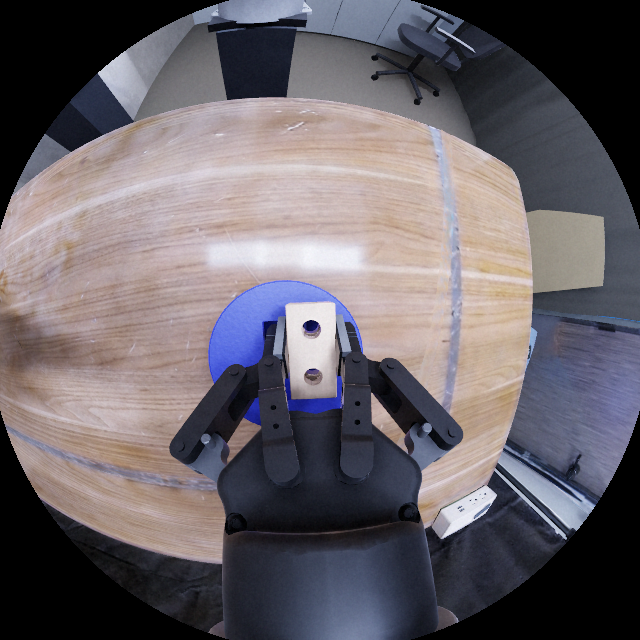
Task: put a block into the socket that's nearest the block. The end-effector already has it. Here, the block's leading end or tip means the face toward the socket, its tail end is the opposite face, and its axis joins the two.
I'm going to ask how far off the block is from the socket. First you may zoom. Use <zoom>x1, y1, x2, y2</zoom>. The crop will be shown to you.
<zoom>200, 250, 410, 460</zoom>
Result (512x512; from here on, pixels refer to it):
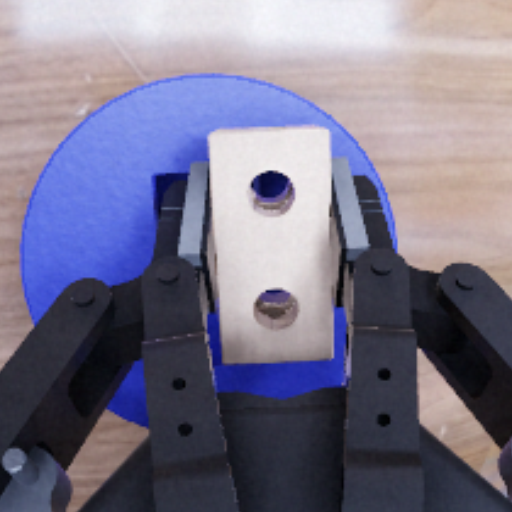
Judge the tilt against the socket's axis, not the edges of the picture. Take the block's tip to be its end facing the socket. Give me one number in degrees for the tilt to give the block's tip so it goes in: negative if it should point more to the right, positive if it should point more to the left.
+7°
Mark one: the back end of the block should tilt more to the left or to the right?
right
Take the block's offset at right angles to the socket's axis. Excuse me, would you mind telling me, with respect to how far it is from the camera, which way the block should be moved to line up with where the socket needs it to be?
Farther from the camera
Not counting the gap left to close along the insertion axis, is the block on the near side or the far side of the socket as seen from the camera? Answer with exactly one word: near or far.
near
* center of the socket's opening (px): [212, 273]
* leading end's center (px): [270, 228]
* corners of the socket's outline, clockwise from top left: [151, 174], [258, 167], [269, 360], [170, 369]
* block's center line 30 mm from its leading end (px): [273, 253]
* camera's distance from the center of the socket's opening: 17.4 cm
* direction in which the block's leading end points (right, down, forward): [-0.06, -0.11, 0.99]
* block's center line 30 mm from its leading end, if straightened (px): [288, 253]
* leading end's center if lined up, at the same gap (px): [212, 276]
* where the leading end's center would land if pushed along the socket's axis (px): [268, 225]
